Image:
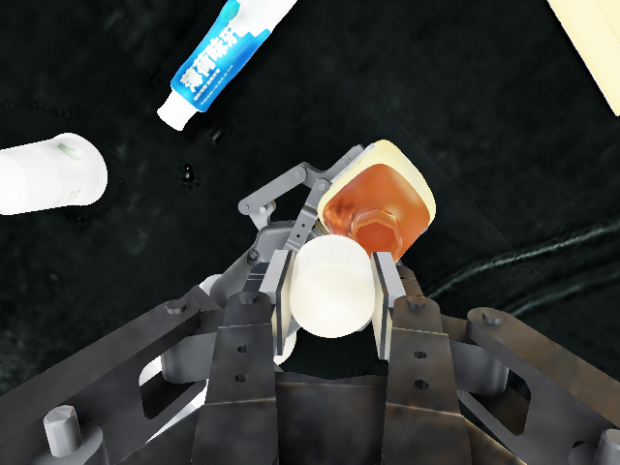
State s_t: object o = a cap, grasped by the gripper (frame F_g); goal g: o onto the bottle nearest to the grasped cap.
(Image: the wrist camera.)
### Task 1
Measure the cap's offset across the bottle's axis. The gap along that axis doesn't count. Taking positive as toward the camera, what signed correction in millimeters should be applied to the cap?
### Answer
+4 mm
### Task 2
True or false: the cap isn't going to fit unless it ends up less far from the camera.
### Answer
True
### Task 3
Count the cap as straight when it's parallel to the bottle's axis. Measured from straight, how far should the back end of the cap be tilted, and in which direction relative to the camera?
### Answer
4°, toward the camera
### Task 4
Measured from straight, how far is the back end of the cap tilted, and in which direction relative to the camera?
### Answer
4°, away from the camera
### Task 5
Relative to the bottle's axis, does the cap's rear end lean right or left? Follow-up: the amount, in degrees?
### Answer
Right, 7°
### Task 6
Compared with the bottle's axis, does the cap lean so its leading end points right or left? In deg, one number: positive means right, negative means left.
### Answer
-7
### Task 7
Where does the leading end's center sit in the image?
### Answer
(333, 270)
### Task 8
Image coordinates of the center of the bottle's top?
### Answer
(375, 244)
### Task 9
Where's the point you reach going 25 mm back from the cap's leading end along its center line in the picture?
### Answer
(332, 302)
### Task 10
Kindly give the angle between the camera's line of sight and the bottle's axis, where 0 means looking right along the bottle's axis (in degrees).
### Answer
17°
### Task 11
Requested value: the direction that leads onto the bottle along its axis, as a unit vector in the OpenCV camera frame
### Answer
[0.17, -0.27, 0.95]
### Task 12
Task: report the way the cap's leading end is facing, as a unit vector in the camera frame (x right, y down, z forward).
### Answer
[0.06, -0.36, 0.93]
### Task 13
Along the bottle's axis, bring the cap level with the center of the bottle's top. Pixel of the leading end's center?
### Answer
(340, 246)
